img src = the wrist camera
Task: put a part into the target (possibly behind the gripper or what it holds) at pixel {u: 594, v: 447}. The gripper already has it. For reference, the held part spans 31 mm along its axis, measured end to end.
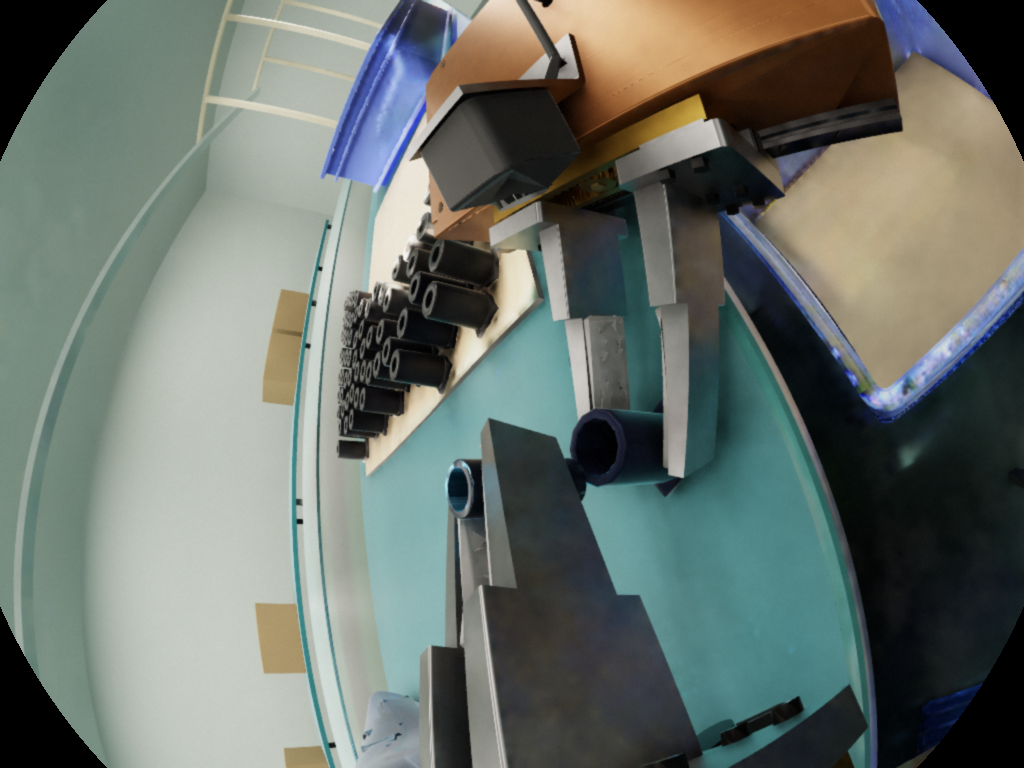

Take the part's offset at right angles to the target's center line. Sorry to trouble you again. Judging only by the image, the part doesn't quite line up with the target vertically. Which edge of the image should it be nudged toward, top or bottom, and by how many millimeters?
Top, 8.6 mm
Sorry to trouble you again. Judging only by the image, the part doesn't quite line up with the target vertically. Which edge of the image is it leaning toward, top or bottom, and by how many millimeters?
Bottom, 8.6 mm
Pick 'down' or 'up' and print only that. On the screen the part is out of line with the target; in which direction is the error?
down
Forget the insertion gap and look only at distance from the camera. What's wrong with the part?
Too far from the camera.
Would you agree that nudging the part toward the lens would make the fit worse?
No
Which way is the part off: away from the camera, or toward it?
away
